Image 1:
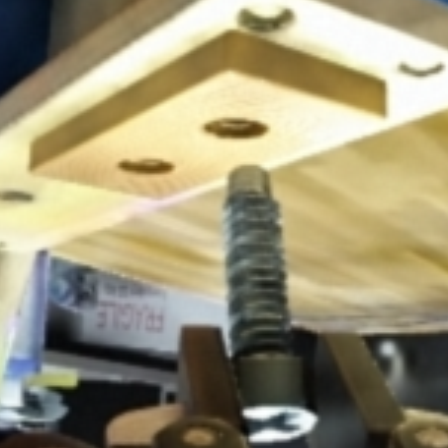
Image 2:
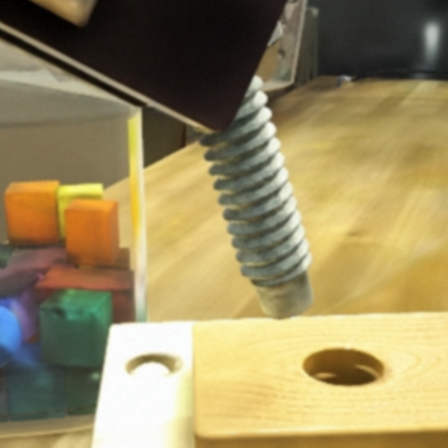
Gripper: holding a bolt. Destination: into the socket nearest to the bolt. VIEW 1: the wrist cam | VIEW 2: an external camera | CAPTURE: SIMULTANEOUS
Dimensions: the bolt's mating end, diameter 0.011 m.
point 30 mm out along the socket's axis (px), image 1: (231,271)
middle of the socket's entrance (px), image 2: (343,365)
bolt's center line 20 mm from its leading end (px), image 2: (255,194)
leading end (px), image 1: (248,174)
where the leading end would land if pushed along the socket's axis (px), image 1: (249,113)
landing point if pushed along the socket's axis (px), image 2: (288,377)
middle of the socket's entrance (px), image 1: (236,129)
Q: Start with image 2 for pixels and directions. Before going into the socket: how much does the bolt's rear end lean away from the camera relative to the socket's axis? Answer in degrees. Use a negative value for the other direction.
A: -7
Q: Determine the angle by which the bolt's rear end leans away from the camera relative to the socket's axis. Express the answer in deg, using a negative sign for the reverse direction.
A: -7
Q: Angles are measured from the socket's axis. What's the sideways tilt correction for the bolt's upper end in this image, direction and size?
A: Right, 15°
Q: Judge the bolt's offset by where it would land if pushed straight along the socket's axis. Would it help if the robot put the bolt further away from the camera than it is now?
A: Yes
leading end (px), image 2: (289,306)
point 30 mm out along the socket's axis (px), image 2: (348,192)
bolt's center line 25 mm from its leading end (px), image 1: (257,290)
